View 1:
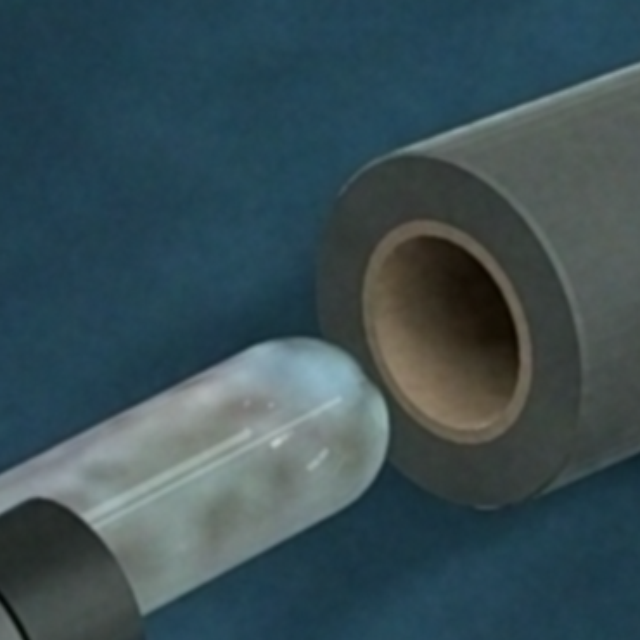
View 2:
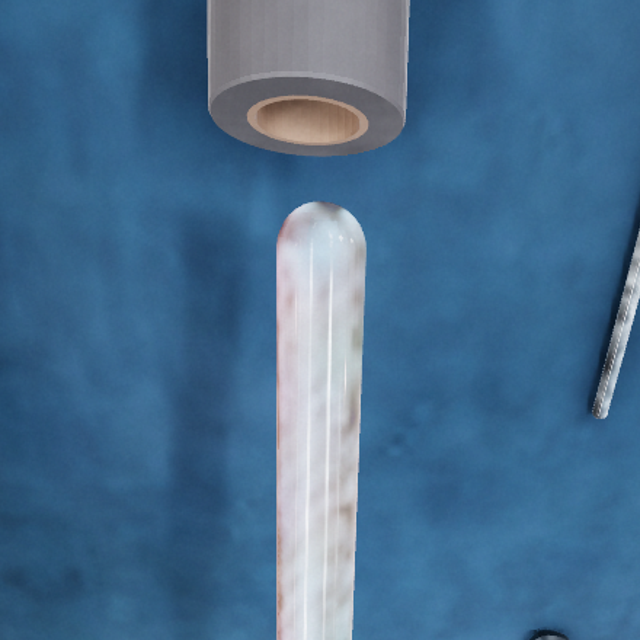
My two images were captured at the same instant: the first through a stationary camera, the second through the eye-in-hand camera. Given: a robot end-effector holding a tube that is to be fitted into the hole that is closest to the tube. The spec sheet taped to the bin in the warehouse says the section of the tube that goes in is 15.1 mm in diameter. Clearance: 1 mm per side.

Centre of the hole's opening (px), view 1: (446, 332)
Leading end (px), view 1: (364, 393)
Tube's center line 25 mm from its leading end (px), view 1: (134, 512)
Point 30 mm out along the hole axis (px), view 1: (191, 434)
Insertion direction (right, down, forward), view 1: [0.65, -0.29, 0.70]
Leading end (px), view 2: (322, 201)
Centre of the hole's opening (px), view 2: (308, 122)
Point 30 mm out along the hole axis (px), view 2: (305, 309)
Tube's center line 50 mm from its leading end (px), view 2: (317, 484)
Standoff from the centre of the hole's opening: 12.3 mm
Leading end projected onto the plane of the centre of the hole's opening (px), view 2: (323, 123)
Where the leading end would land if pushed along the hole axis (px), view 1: (465, 352)

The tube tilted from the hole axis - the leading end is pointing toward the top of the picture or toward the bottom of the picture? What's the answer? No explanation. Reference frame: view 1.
Up

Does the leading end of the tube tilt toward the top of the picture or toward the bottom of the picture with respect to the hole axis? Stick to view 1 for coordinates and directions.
Up

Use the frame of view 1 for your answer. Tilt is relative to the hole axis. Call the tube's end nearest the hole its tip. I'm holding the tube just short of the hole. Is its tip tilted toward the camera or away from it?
Toward the camera.

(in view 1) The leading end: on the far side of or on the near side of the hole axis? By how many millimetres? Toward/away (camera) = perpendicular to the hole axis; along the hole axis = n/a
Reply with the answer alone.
Near side, 1.3 mm

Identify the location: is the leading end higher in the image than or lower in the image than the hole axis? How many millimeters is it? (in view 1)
Lower, 2.2 mm

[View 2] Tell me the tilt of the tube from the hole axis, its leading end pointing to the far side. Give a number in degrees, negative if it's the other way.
-9

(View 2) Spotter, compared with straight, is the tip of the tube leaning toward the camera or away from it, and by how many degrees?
Toward the camera, 9°
